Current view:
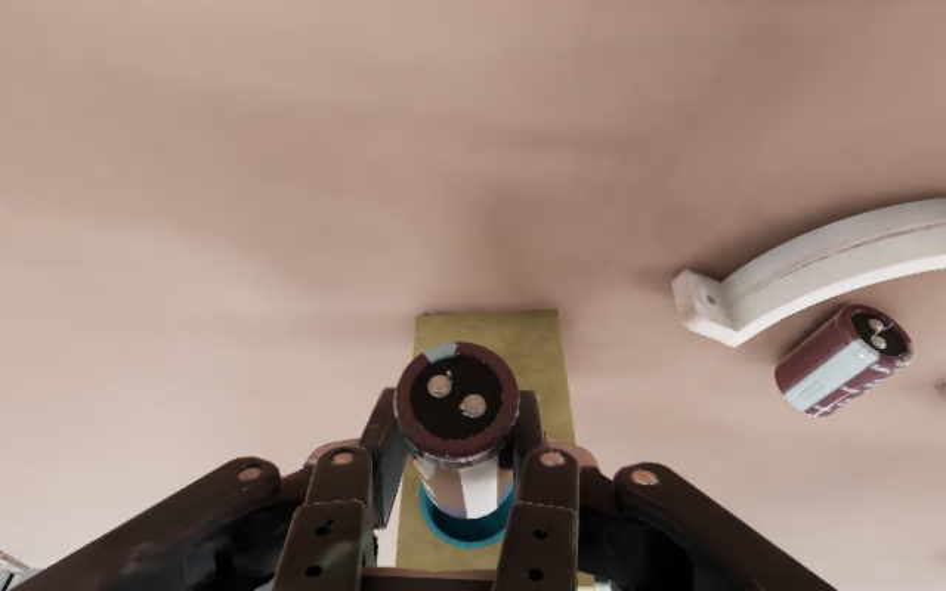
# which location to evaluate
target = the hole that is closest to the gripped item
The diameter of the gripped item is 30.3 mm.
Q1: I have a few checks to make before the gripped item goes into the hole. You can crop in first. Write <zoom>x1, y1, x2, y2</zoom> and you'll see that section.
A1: <zoom>330, 301, 620, 591</zoom>
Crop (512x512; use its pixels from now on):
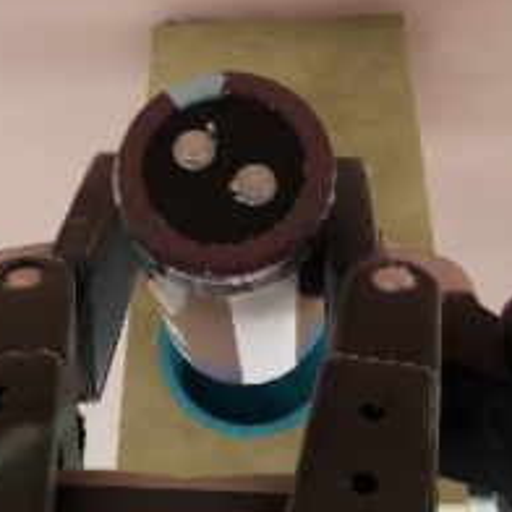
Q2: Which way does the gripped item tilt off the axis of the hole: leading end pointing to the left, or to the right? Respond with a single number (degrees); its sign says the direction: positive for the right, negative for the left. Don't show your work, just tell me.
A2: -1
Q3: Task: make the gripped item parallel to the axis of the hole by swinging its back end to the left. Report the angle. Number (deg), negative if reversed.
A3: +1
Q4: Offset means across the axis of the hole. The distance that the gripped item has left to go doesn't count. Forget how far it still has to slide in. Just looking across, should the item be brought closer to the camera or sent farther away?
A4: closer
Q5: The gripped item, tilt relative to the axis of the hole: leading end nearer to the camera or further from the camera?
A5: Further
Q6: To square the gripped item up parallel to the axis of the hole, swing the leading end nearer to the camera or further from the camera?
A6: Nearer
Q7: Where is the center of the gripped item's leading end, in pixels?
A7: (245, 300)
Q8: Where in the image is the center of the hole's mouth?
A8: (251, 336)
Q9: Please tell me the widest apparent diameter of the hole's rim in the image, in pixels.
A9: 171 px
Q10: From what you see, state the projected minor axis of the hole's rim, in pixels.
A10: 165 px
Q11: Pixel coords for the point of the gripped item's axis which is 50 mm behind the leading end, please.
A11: (228, 194)
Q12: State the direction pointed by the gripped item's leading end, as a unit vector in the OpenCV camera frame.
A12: [0.04, 0.57, 0.82]
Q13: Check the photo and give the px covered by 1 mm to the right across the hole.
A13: 5.1
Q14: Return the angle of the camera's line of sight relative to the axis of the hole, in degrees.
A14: 21 deg
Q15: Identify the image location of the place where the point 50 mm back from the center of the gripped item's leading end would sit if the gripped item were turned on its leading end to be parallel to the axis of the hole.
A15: (215, 166)
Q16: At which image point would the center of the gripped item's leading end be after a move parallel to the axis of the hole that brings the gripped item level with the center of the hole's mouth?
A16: (251, 326)
